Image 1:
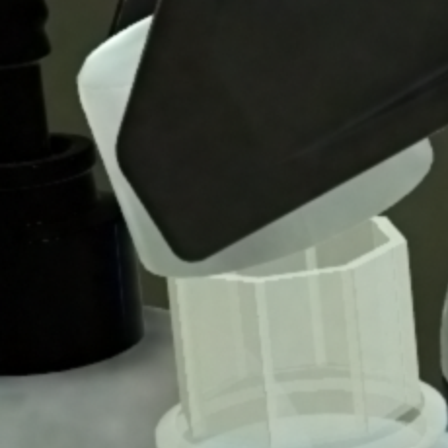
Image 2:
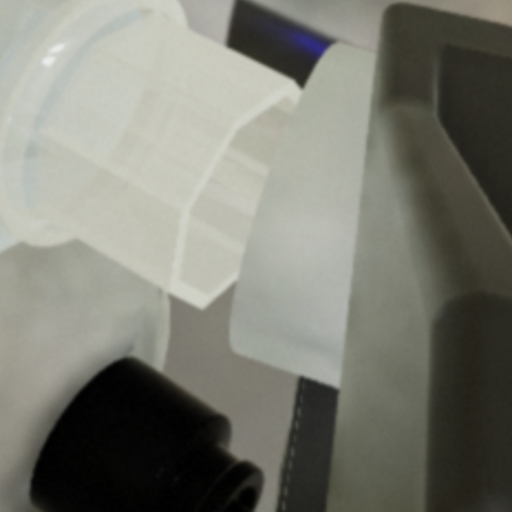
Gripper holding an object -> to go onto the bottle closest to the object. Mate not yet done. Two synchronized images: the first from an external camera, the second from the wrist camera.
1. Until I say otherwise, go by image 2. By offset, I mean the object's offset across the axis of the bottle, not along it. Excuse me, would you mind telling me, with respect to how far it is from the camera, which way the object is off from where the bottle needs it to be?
Too near the camera
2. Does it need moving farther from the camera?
Yes.
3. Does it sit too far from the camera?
No.
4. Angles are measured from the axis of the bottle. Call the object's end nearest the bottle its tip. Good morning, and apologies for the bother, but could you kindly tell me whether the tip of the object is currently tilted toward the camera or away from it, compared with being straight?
Toward
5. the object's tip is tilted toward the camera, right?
yes
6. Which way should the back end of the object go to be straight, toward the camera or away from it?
Toward the camera, by 12°.
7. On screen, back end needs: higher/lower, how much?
Lower, 9°
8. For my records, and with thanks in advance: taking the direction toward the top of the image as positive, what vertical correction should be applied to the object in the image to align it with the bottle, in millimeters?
-1.8 mm
